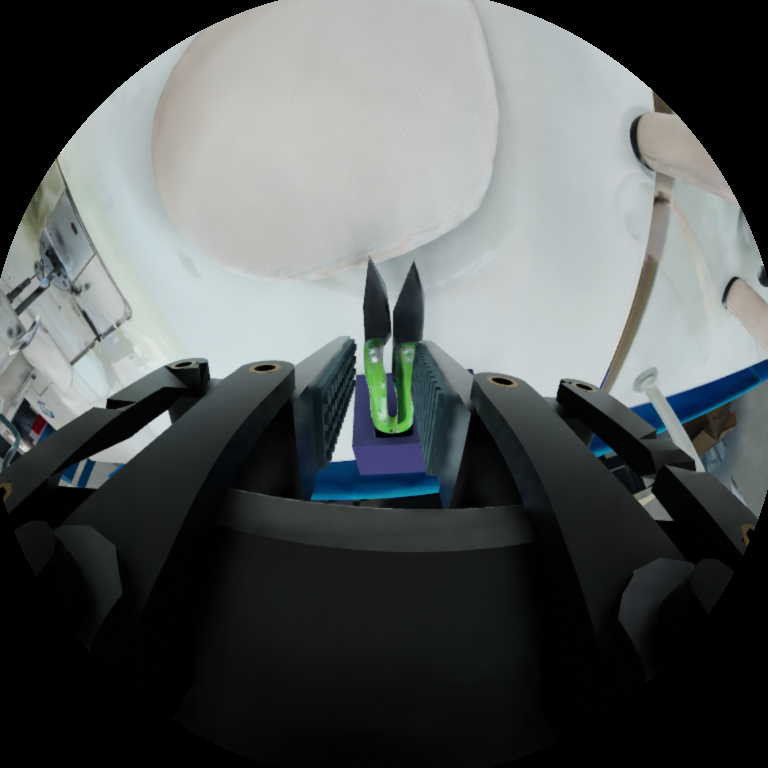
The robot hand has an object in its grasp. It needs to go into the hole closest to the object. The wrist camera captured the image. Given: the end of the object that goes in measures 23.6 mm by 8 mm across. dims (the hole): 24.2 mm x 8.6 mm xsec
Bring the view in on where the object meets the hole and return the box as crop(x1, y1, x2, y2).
crop(310, 260, 490, 440)
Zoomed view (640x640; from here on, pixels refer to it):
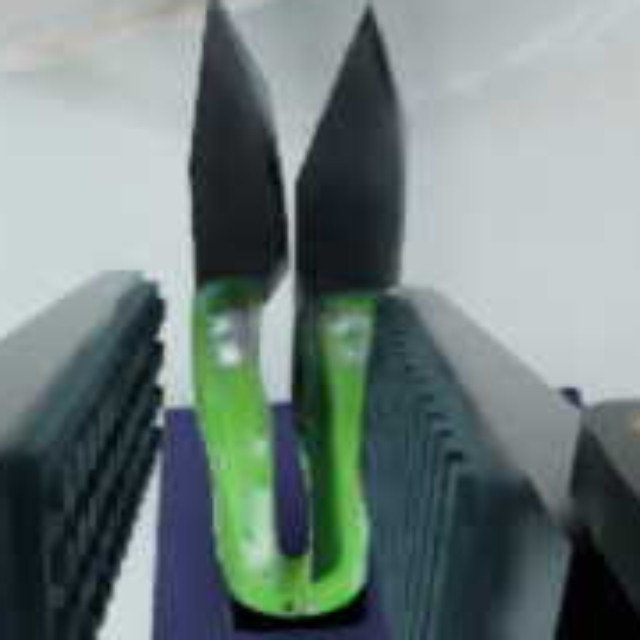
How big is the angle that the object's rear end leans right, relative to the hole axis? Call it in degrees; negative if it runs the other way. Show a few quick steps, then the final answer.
Leading end at (297, 598)
50 mm back along its center line: (289, 401)
If it were straight, that would be at (288, 381)
The difference has a component of 0.3 px left
At about 7.83 px/mm, that's 0.3 / 7.83 = 0.0 mm
Its rear end leans asin(0.0 / 50) = 0° that way
Answer: 0
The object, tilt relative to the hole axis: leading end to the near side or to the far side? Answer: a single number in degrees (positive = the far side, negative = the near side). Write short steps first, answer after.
If it were straight, the object would be seen about 34° from end-on
It's seen about 30° from end-on
Its rear end leans 34 - 30 = 4° to the near side, so its leading end points to the far side
Answer: +4
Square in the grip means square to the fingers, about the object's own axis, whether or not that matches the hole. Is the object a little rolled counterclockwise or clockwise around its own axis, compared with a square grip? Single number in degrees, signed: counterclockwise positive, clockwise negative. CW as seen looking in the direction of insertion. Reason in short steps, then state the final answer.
Across its leading end, its midline runs from (264, 599) to (331, 597)
Square in the fingers, that would run from (264, 597) to (331, 598)
So it's rolled about 2° counterclockwise
Answer: +2
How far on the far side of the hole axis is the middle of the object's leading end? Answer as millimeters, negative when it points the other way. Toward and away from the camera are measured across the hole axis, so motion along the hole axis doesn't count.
0.0
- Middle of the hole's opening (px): (297, 609)
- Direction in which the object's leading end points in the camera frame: [0.05, 0.63, 0.78]
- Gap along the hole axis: 3.4 mm
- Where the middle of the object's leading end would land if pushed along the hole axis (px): (298, 609)
